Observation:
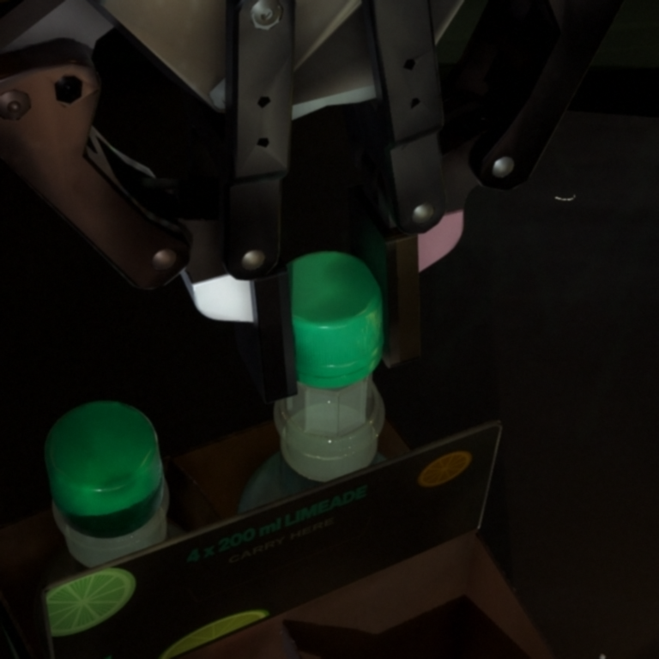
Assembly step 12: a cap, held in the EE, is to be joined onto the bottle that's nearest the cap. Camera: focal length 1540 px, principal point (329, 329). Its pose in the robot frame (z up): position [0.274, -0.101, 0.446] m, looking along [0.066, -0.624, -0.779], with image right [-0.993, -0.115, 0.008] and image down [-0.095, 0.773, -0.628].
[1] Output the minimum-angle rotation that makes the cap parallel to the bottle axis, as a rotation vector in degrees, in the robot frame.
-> [-5, -3, 0]
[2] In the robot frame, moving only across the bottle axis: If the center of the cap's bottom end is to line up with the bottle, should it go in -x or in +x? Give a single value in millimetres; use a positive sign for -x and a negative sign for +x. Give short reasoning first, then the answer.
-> Move right ≈ 0.1 mm, along [-0.99, -0.10, 0.00]
Move away from the camera ≈ -0.7 mm, along [0.10, -0.99, 0.00]
x: 0.1 × -0.99 + -0.7 × 0.1 = -0.2 mm
Answer: +0.2
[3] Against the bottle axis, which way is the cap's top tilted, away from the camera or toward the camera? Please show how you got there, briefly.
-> If it were straight, the cap would be seen about 38° from end-on
It's seen about 44° from end-on
Its top leans 44 - 38 = 6° away from the camera, so its leading end points toward the camera
Answer: Away
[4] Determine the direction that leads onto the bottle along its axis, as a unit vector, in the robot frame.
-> [0.00, 0.00, -1.00]
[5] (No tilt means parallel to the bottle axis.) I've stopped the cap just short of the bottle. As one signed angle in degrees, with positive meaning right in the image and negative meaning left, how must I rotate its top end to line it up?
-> 3°
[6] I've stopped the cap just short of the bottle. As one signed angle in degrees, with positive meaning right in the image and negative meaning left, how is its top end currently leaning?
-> -3°
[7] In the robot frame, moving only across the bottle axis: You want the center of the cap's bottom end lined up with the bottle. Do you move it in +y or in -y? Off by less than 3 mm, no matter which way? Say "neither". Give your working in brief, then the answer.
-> Move right ≈ 0.1 mm, along [-0.99, -0.10, 0.00]
Move away from the camera ≈ -0.7 mm, along [0.10, -0.99, 0.00]
y: 0.1 × -0.1 + -0.7 × -0.99 = 0.7 mm
Answer: neither
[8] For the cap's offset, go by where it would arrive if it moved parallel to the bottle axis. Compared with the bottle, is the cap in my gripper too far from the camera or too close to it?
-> It's too far from the camera.
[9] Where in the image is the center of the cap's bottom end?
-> (329, 348)
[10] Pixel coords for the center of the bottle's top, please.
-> (329, 362)
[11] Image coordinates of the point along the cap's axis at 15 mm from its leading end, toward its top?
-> (326, 302)
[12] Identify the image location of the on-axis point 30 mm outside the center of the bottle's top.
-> (331, 276)
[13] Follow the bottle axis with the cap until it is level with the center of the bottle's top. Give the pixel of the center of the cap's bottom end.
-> (329, 359)
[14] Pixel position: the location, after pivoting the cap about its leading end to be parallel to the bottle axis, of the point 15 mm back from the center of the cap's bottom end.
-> (330, 306)
